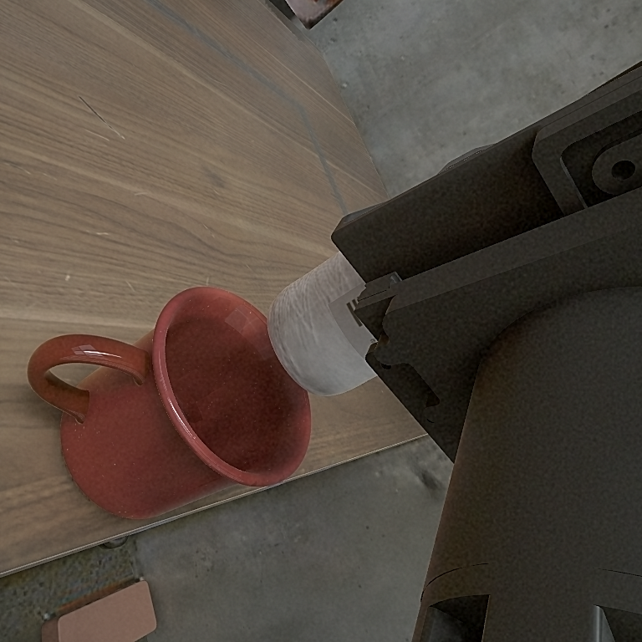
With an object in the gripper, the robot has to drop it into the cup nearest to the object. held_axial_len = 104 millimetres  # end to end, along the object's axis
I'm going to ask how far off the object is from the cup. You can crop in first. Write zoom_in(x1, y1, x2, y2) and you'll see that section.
zoom_in(100, 270, 460, 630)
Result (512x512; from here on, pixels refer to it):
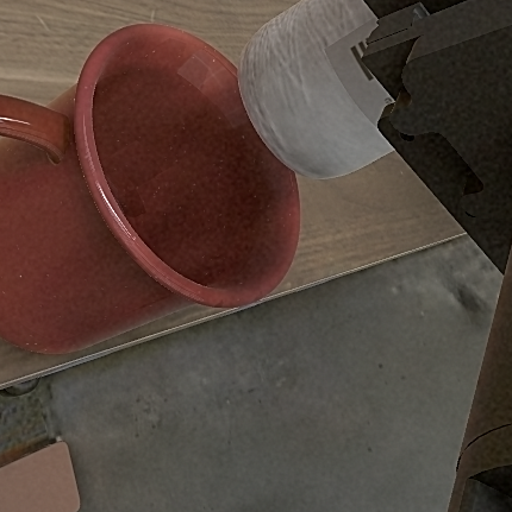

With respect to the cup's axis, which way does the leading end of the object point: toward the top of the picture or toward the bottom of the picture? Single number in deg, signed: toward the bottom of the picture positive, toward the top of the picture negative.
1

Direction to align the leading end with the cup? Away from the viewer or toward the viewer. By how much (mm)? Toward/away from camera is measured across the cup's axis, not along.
Toward, 0.6 mm

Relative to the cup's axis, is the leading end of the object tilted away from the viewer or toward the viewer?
Toward
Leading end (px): (280, 113)
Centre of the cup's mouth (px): (206, 153)
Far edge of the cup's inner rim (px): (270, 119)
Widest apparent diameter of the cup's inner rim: 280 px
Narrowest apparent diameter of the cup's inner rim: 173 px
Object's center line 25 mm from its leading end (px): (349, 73)
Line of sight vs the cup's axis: 53°
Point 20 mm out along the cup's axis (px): (254, 127)

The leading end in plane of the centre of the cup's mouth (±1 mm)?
No
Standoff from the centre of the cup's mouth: 30.0 mm
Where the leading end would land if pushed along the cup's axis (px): (208, 153)
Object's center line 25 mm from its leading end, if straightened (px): (348, 76)
